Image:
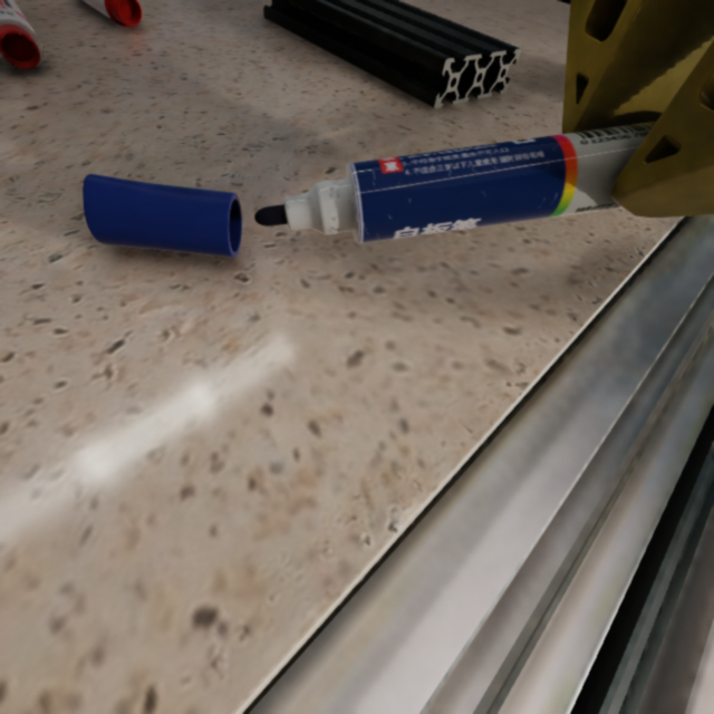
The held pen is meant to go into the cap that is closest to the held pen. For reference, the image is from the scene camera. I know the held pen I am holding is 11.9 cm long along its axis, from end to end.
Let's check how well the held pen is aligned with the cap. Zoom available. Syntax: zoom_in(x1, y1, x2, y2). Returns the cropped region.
zoom_in(200, 100, 390, 290)
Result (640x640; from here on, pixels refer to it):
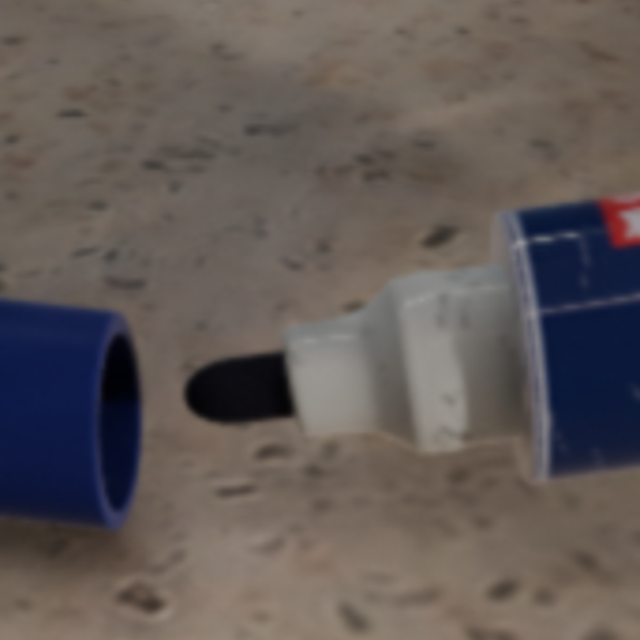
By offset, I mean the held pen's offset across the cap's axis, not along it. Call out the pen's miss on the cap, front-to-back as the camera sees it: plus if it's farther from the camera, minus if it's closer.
-3.7 mm
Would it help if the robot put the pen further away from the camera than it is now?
Yes
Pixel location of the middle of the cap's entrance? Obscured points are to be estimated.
x=120, y=424
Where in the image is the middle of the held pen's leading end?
x=184, y=398
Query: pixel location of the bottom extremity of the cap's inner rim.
x=118, y=510
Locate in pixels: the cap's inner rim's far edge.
x=138, y=425
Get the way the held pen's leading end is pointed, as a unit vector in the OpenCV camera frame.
[-0.99, 0.16, -0.07]
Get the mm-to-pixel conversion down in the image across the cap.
14.1
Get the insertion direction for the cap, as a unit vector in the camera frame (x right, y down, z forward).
[-0.99, -0.08, -0.08]
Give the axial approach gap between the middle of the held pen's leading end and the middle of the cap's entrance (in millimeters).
5.3
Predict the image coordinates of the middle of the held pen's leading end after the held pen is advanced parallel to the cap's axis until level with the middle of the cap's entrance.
x=108, y=390
